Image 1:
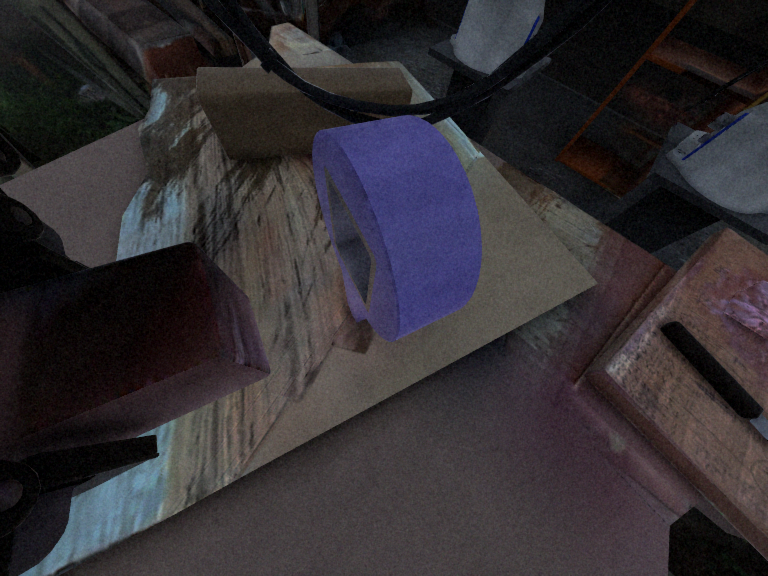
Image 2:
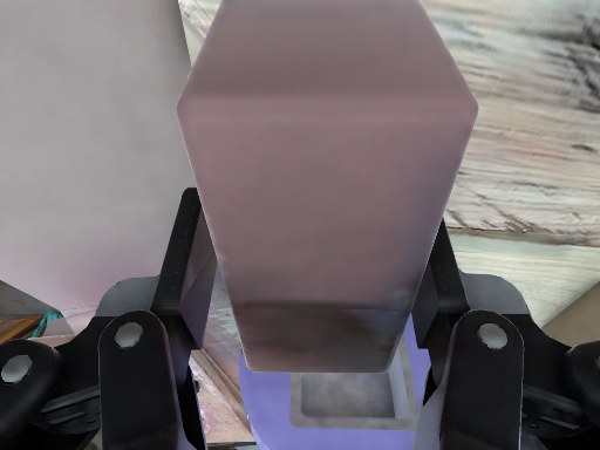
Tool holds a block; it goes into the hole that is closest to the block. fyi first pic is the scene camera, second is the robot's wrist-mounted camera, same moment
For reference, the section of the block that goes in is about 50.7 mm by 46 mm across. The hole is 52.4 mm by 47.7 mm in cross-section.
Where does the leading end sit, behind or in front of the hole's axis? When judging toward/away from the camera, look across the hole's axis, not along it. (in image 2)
In front
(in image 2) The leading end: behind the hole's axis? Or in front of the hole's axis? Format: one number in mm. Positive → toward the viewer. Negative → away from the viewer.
+8.8
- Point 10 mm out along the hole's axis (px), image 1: (331,255)
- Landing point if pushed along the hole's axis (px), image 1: (363,270)
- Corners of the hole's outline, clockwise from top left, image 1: (327,177), (371,258), (365,305), (335,244)
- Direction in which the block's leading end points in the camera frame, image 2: [0.01, 0.68, 0.73]
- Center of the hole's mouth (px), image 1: (349,249)
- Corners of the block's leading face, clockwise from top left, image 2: (259,253), (370,253), (388,375), (247,374)
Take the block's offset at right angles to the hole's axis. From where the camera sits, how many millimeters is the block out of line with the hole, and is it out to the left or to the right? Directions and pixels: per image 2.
16.3 mm, to the left
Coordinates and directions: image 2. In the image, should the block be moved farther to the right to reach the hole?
Yes
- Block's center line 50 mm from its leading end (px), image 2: (320,208)
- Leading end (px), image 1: (240,316)
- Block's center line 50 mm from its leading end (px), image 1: (88,372)
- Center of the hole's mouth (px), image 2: (350,359)
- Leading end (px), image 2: (316,307)
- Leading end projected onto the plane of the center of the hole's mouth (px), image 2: (313,371)
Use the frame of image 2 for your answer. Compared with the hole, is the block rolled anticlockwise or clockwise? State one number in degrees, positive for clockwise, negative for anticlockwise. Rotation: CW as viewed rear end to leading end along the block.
0
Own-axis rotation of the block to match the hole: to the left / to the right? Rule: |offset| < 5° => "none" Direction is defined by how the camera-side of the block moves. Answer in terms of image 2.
none
